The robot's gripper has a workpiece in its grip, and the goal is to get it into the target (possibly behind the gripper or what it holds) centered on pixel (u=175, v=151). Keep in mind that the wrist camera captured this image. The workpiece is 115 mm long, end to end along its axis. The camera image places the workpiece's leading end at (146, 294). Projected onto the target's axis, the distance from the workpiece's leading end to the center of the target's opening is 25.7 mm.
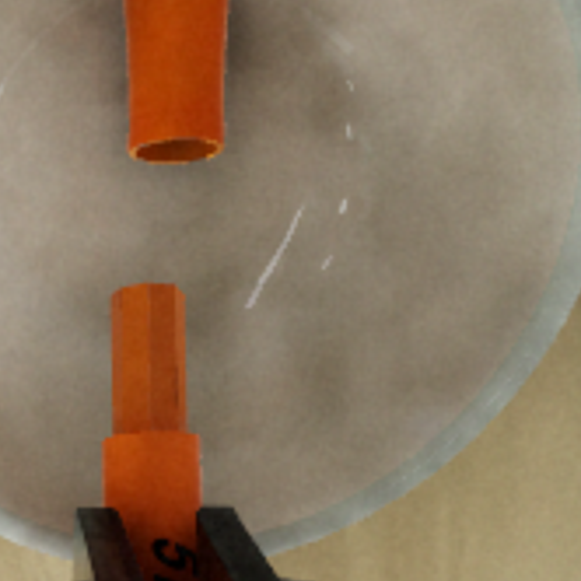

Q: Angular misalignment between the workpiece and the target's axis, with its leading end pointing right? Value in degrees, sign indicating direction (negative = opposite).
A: -1
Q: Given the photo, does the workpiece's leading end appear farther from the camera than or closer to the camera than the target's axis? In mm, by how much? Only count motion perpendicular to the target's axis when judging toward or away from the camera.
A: Hard to tell from this view: somewhere between 10 mm closer and 0 mm. I'd look again from closer, or from another side.
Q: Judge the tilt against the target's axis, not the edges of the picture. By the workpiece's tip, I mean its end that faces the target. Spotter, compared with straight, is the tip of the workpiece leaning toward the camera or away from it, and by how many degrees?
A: Away from the camera, 11°
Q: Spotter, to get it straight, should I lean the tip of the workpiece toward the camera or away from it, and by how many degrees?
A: Toward the camera, 11°
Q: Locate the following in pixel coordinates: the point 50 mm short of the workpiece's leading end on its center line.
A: (153, 565)
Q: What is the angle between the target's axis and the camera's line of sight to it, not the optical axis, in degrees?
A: 75°
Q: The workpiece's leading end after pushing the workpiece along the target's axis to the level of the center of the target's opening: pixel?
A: (146, 149)
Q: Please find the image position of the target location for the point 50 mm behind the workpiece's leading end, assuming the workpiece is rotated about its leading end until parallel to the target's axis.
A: (147, 562)
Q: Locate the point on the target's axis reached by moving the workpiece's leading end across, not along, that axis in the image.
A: (175, 295)
